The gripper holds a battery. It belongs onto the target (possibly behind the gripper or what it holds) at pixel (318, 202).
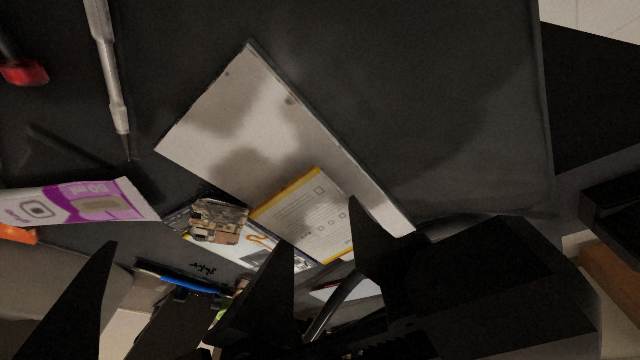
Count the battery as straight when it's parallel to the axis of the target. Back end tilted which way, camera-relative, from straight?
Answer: Toward the camera.
